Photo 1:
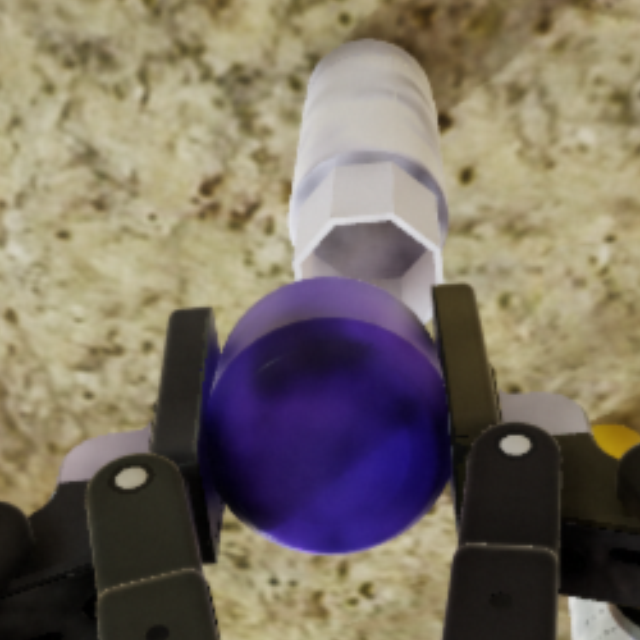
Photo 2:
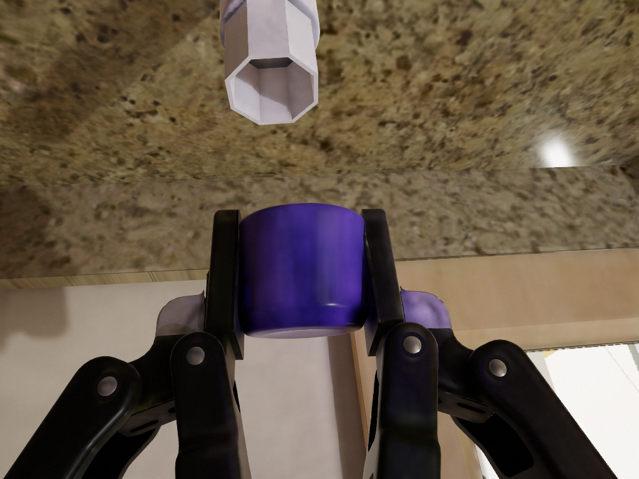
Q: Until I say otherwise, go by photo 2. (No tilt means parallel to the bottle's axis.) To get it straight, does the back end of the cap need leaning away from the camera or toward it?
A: Toward the camera
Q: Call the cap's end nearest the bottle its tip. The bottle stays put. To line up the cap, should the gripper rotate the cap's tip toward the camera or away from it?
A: Rotate the tip 13° away from the camera.
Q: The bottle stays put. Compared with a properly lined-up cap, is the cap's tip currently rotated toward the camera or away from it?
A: The tip is rotated 13° toward the camera.
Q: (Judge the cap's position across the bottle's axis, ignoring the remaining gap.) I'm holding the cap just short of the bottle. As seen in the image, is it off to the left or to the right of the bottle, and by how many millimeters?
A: To the right, 5.4 mm
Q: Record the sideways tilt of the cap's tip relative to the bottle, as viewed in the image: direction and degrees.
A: Right, 2°
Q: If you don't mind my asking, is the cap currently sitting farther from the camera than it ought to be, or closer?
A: farther
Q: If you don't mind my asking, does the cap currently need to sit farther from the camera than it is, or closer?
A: closer
